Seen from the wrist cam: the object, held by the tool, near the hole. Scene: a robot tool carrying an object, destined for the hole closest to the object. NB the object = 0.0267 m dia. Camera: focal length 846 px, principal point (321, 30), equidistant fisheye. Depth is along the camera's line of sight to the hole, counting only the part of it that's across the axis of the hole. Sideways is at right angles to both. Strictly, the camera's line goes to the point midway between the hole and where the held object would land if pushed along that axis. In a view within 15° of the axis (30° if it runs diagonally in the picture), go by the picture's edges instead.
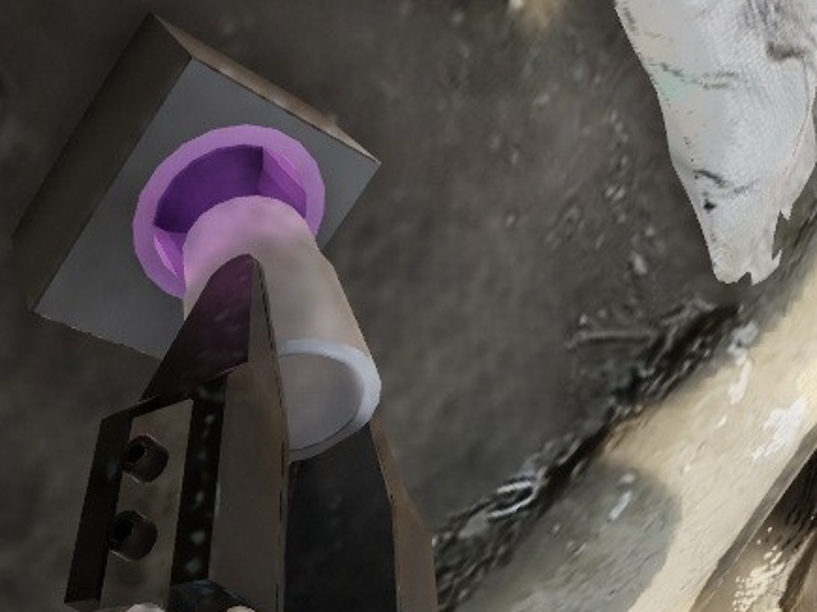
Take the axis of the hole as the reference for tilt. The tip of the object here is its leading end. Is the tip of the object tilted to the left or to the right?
The tip is tilted to the right.

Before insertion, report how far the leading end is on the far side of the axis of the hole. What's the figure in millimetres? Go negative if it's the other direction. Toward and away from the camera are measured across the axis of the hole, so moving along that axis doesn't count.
3

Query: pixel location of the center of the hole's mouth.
(232, 219)

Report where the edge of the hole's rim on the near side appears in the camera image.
(190, 161)

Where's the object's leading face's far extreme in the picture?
(277, 291)

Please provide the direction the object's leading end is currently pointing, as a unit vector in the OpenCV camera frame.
[-0.24, -0.36, 0.90]

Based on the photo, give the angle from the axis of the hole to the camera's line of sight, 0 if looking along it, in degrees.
35 degrees

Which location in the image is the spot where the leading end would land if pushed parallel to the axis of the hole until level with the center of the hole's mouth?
(234, 232)

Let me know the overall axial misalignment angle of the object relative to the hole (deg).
12 degrees
